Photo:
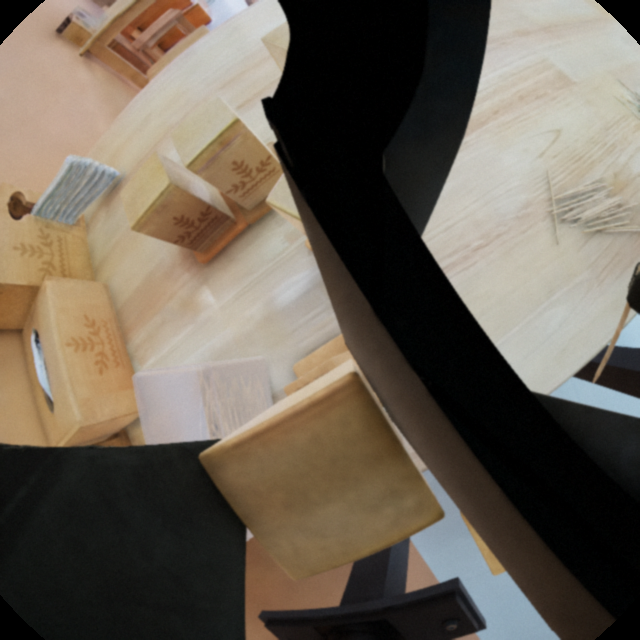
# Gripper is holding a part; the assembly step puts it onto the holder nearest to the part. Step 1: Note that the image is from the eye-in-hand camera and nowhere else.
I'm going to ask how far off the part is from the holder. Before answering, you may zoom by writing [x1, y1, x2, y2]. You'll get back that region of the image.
[180, 250, 510, 580]
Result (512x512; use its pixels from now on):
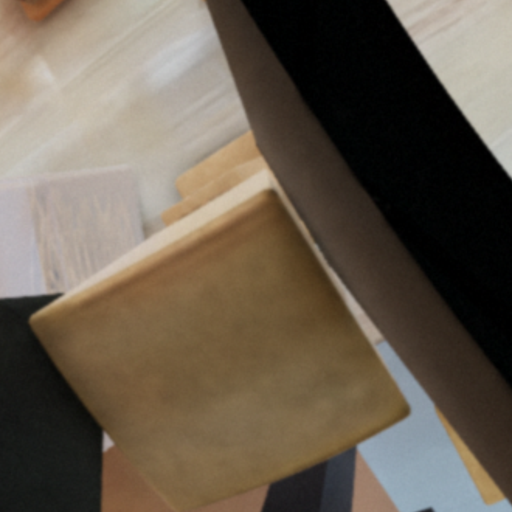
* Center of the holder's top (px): (220,232)
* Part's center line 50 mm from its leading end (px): (233,319)
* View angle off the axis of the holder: 22°
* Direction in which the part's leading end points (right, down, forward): [0.10, 0.10, 0.99]
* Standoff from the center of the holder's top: 5 mm
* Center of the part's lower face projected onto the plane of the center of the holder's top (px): (247,256)
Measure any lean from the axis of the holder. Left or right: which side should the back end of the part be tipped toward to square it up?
Left
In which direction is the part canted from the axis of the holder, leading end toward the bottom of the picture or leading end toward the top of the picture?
Down
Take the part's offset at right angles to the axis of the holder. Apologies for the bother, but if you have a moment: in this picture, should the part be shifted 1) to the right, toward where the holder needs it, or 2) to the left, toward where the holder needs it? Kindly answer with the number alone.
2
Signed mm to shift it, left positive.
9 mm
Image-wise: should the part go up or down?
Up
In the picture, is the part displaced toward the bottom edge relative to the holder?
Yes
